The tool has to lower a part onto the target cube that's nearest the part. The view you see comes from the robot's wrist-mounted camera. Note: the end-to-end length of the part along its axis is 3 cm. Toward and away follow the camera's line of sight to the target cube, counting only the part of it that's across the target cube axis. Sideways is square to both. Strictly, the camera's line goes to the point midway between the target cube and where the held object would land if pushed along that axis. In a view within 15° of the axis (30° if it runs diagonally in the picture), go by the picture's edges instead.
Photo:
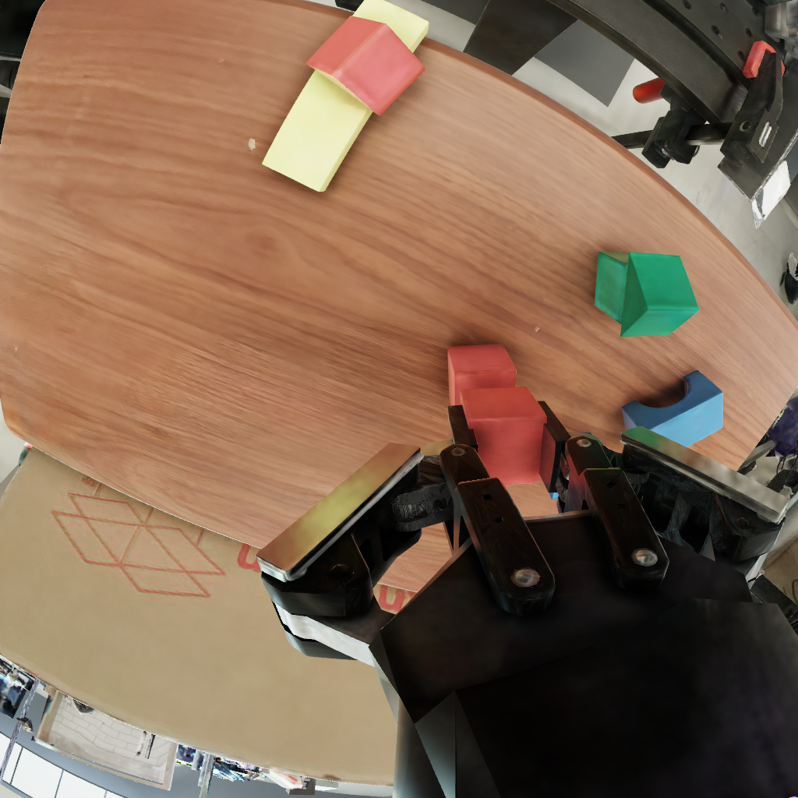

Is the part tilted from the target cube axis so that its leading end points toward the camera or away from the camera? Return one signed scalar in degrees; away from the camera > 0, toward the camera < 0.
8
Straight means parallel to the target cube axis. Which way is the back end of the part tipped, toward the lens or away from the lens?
Toward the lens
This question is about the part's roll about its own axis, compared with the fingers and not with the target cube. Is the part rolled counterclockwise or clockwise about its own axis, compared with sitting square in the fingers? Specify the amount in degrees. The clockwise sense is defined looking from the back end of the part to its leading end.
0°
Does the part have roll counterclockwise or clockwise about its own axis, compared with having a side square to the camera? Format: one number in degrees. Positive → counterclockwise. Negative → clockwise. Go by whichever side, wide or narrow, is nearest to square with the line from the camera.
-23
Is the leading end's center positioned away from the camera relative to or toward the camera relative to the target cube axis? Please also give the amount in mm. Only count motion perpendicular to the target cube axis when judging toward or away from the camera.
0 mm
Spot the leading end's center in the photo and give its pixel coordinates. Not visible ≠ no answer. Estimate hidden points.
[492, 418]
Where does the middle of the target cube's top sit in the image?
[485, 399]
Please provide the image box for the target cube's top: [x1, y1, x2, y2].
[454, 368, 517, 428]
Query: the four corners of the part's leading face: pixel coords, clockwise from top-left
[459, 388], [527, 386], [522, 445], [459, 448]
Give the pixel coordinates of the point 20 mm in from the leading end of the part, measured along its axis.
[501, 439]
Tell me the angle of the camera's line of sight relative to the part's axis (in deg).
27
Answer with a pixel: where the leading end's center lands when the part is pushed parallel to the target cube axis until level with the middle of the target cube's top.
[486, 399]
